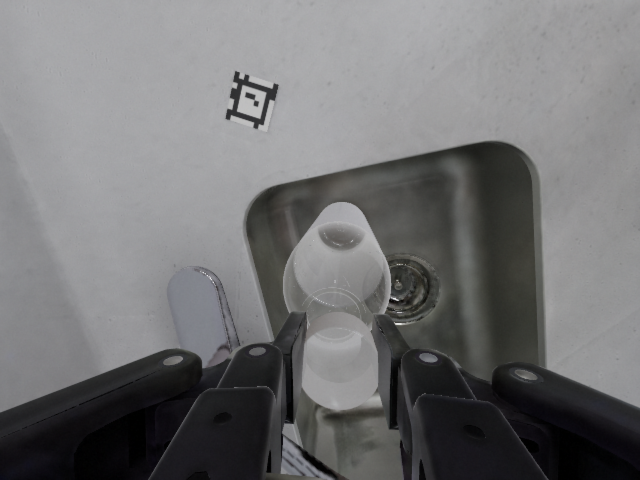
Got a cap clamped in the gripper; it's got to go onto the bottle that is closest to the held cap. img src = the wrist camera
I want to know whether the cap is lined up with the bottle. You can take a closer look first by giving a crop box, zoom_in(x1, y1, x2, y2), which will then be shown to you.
zoom_in(270, 270, 420, 420)
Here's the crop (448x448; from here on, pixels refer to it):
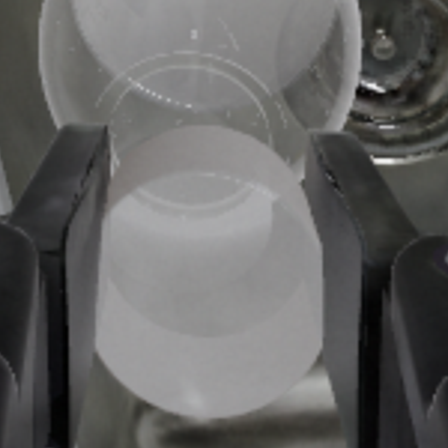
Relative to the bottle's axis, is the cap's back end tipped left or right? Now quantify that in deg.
1° right
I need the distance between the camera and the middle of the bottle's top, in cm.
13.6 cm
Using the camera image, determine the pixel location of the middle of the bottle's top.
(187, 150)
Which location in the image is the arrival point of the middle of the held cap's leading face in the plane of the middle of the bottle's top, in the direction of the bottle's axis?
(207, 152)
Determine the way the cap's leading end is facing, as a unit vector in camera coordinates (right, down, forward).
[0.07, -0.03, 1.00]
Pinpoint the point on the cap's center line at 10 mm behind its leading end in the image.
(204, 265)
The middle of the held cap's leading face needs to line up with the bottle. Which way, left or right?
left
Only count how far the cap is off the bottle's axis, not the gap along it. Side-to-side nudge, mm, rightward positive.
-3.3 mm
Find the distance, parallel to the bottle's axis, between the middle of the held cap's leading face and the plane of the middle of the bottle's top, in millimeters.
21.0 mm
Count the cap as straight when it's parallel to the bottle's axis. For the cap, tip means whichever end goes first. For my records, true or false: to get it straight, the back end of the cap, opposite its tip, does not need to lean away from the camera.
False
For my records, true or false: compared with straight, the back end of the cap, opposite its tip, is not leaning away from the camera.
True
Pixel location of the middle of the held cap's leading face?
(204, 231)
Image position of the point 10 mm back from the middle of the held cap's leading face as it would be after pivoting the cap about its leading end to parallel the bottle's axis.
(202, 280)
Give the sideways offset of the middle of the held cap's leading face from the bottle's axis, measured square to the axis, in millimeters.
3.3
